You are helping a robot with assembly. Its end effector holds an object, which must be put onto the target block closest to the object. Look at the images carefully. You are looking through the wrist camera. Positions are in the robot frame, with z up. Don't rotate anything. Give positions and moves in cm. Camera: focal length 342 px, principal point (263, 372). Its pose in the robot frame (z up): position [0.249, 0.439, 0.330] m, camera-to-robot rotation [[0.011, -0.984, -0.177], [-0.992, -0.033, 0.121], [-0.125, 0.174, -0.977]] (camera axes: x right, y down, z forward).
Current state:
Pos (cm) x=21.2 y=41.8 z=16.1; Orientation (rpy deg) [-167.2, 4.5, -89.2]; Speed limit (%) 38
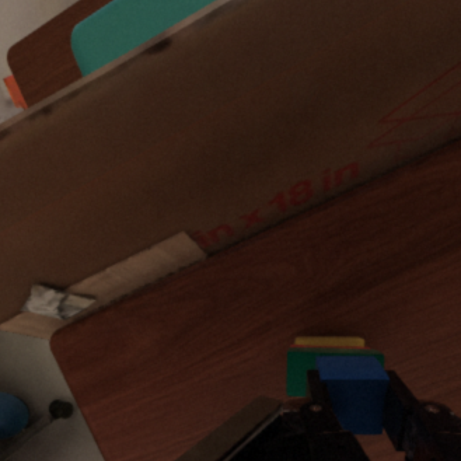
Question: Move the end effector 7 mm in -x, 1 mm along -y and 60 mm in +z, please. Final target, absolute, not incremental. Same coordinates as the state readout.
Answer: x=20.5 y=41.7 z=22.1

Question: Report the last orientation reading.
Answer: [-167.2, 4.5, -89.2]

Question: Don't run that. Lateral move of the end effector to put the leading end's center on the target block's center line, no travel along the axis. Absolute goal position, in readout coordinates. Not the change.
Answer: x=20.9 y=42.0 z=16.1
